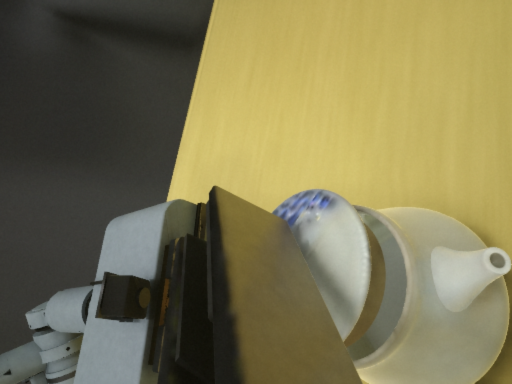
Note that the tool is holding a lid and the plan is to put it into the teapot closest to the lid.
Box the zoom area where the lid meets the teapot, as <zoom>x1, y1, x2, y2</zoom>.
<zoom>210, 84, 510, 384</zoom>
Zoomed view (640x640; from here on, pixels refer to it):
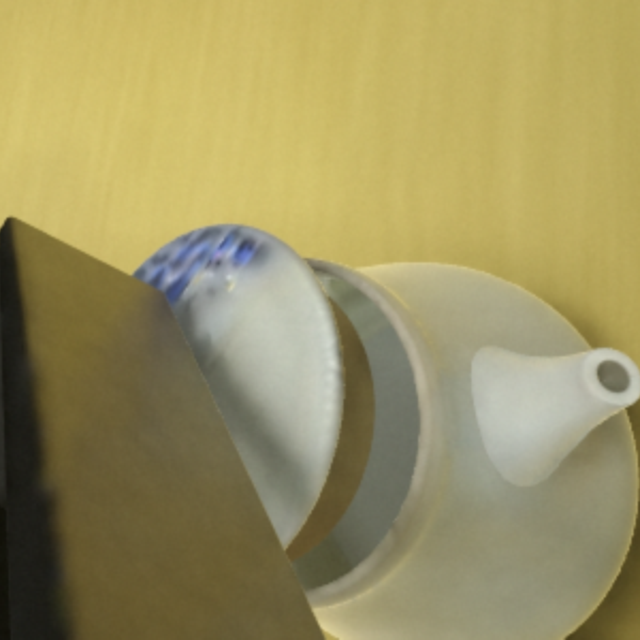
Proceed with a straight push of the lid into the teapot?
Not yet. Swing the lid's tail end 2.1 degrees toward the bottom of the picture and 3.8 degrees to the near side, pivoting on its leading end. Then push it straight in.
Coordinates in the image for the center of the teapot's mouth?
(268, 419)
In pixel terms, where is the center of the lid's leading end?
(250, 416)
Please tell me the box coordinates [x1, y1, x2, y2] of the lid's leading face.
[154, 277, 376, 572]
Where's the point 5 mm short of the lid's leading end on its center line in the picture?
(231, 410)
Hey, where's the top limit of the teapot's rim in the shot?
(296, 265)
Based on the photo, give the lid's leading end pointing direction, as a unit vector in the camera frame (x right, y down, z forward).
[0.78, 0.32, 0.53]
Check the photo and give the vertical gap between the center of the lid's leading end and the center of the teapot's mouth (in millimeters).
3.9 mm
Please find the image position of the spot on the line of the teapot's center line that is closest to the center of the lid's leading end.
(255, 416)
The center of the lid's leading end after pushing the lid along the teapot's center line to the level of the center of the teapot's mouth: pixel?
(264, 419)
